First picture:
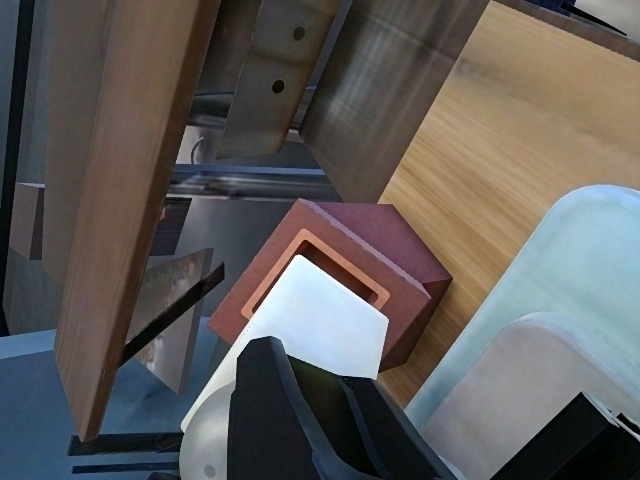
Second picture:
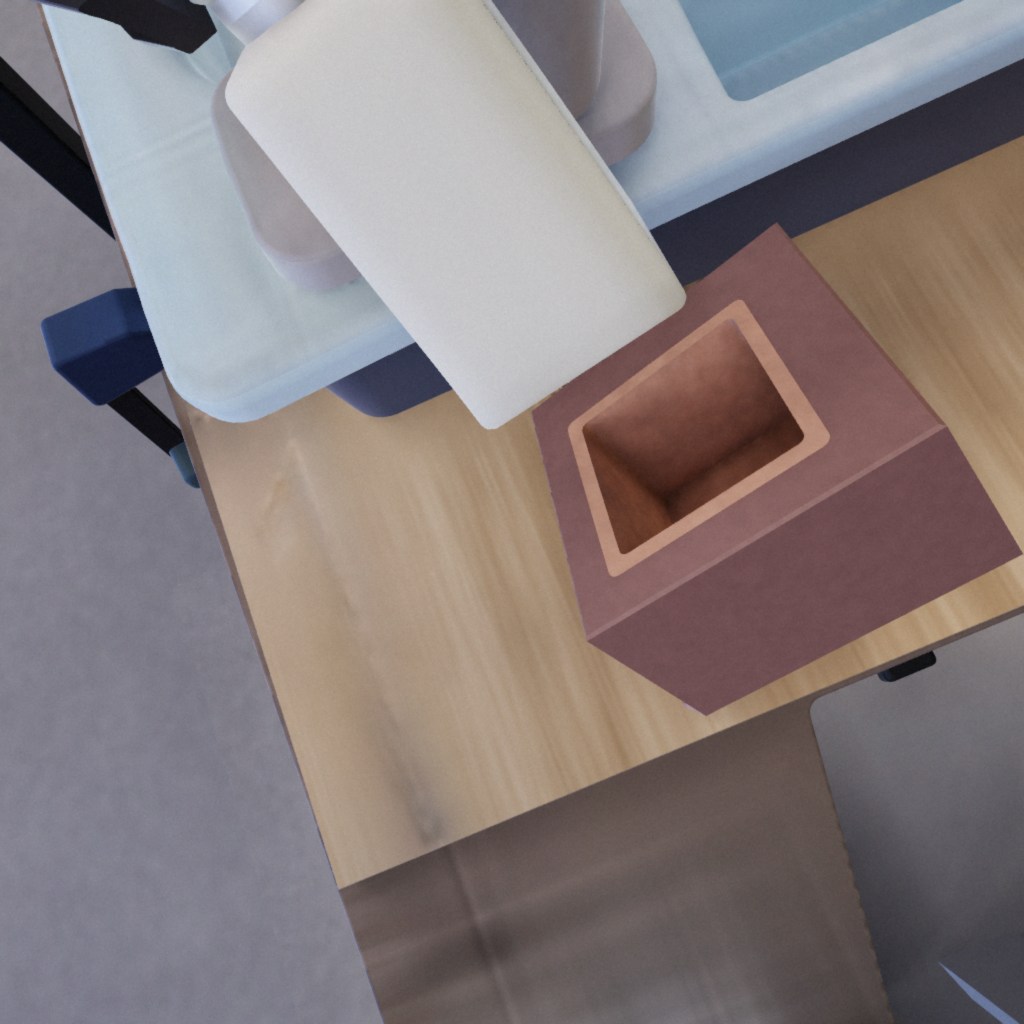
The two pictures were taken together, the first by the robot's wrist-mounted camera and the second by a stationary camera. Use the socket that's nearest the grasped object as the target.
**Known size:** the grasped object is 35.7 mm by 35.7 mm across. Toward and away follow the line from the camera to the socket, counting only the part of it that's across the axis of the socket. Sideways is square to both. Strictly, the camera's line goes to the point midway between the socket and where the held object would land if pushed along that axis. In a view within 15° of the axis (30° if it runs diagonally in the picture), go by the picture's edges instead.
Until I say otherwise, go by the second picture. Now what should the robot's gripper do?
Tilt the grasped object's back end 7° left, pivoting on its leading end. Move the grasped object 4 mm closer to the camera. Then slide it straight in.

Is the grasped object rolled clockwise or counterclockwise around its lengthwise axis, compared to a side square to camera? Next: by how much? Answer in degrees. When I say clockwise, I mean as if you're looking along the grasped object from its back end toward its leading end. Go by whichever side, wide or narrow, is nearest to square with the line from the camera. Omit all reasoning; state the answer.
9° clockwise
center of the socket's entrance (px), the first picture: (314, 303)
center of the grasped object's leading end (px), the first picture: (312, 327)
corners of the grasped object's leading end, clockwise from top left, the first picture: (299, 252), (390, 317), (326, 398), (240, 335)
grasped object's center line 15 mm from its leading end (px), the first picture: (304, 344)
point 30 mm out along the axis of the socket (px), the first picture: (302, 320)
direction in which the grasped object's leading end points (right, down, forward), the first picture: [0.14, -0.16, 0.98]
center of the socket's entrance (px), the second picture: (678, 431)
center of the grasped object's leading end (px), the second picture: (568, 318)
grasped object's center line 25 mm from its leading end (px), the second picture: (476, 195)
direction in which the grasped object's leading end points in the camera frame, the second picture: [0.57, 0.56, 0.60]
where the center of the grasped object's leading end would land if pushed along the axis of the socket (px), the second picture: (668, 420)
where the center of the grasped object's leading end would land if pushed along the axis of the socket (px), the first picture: (323, 308)

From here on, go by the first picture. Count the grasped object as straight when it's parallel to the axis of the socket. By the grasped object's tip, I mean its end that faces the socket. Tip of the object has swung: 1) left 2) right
2

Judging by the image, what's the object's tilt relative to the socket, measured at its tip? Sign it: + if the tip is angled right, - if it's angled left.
2°
